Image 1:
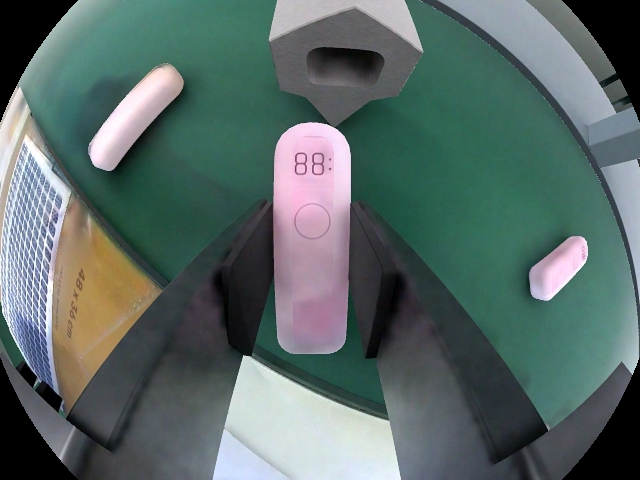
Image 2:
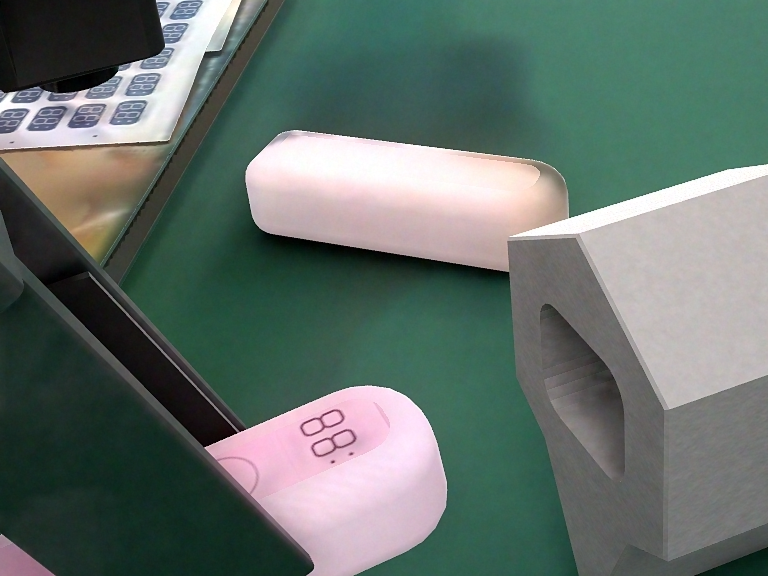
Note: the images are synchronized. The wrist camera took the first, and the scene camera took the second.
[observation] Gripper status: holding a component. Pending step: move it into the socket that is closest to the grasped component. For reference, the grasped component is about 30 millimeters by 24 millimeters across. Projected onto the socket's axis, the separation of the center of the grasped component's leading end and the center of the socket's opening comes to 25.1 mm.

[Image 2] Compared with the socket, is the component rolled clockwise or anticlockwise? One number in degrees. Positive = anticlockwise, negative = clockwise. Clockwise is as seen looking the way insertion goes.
-2

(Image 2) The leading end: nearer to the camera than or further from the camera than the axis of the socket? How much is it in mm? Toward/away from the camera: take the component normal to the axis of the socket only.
Further, 17 mm

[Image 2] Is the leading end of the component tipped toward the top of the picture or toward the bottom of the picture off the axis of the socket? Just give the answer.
Up

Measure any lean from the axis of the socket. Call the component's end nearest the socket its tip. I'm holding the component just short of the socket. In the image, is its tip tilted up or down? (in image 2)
Up

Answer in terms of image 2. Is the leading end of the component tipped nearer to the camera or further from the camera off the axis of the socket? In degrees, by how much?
Nearer, 4°

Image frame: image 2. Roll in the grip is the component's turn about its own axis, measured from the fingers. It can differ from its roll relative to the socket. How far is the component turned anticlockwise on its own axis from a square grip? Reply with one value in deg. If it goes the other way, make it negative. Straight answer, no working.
-2
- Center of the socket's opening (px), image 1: (344, 68)
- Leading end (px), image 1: (312, 128)
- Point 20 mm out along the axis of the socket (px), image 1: (346, 105)
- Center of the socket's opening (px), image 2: (580, 391)
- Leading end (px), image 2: (433, 442)
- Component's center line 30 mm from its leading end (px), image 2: (288, 506)
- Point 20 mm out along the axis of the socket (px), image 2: (481, 425)
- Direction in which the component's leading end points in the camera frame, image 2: [0.91, -0.38, 0.18]
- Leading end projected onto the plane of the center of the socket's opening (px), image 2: (551, 402)
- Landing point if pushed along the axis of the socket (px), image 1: (313, 83)
